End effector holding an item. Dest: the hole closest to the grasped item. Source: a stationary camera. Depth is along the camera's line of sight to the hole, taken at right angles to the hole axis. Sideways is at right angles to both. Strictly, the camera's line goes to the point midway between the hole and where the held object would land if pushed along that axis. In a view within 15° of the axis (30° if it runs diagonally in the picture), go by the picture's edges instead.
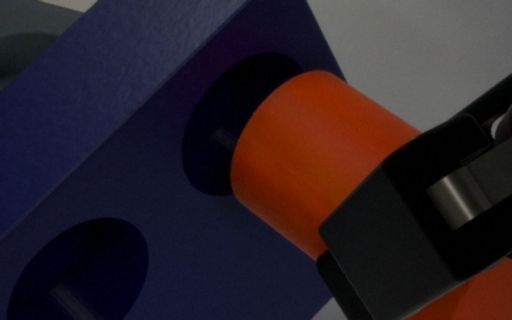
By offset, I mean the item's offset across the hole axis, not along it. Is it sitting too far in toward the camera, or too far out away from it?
Too far out away from it

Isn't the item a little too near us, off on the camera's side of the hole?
No

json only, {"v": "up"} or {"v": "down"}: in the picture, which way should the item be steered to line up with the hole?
{"v": "down"}

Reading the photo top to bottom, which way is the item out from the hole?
Toward the top

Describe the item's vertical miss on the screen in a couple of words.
Too far up

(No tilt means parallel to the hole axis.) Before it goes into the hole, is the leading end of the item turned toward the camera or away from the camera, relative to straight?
toward
